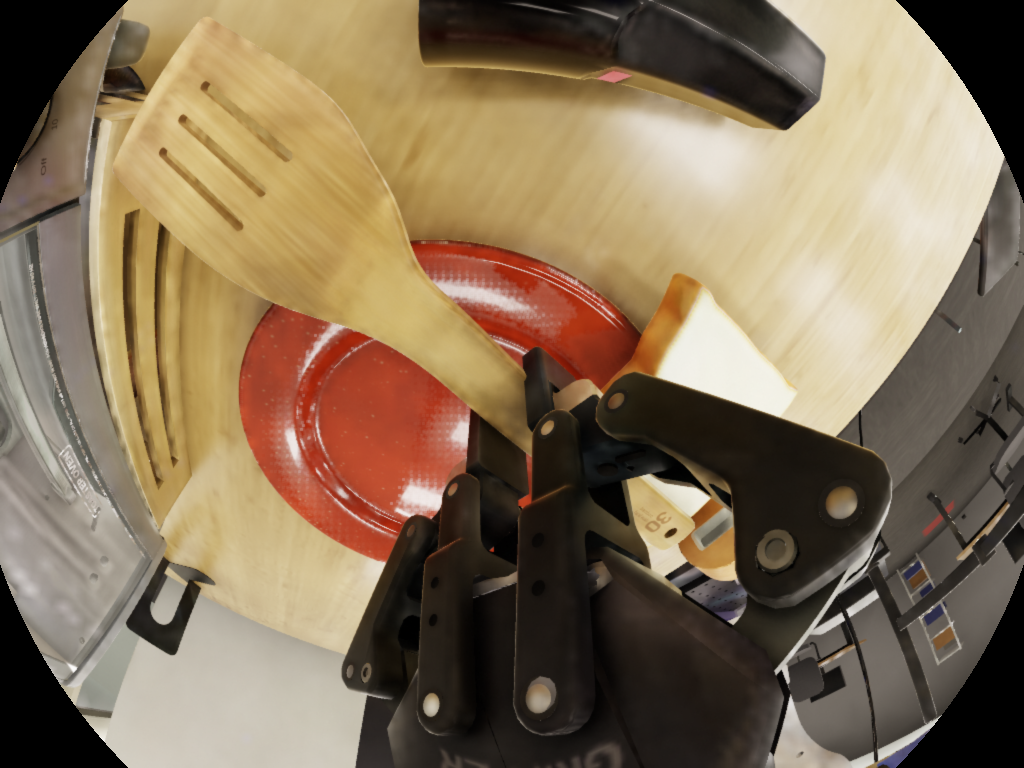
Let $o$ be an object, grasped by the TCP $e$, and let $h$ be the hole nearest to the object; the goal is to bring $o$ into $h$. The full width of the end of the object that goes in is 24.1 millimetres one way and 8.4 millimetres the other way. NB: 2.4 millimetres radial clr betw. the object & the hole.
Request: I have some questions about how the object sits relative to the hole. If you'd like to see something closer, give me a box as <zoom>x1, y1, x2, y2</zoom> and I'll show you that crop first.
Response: <zoom>630, 440, 790, 600</zoom>
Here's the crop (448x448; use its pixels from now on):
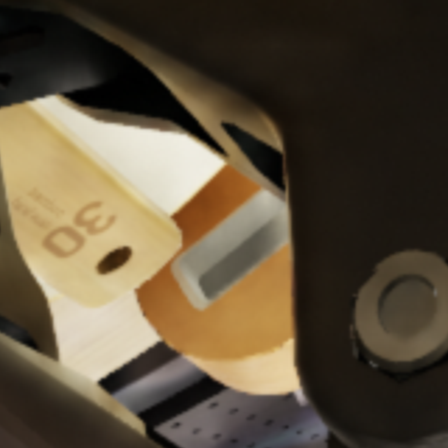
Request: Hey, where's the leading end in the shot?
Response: [137, 269]
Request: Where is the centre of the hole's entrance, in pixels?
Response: [242, 241]
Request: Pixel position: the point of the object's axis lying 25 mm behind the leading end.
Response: [88, 228]
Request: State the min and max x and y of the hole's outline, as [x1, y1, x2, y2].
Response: [175, 178, 310, 305]
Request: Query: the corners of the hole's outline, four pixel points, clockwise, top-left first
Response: [175, 262], [278, 178], [310, 219], [203, 305]
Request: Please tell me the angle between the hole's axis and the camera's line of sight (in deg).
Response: 28
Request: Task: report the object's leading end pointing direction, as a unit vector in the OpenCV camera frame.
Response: [0.68, 0.59, 0.44]
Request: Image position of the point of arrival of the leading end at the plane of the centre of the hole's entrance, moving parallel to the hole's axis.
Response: [174, 300]
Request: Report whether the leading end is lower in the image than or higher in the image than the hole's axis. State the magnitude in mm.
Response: 4.9 mm lower
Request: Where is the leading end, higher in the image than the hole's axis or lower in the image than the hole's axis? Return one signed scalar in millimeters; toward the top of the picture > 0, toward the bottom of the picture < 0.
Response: -4.9
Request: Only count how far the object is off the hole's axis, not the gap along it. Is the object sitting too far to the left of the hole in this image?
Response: Yes
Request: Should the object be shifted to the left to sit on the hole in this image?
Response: No
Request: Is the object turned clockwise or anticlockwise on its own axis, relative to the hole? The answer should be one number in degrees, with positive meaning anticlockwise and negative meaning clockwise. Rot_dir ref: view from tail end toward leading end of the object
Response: 0
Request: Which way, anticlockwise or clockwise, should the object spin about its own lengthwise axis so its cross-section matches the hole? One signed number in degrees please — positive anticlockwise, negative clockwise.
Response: 0
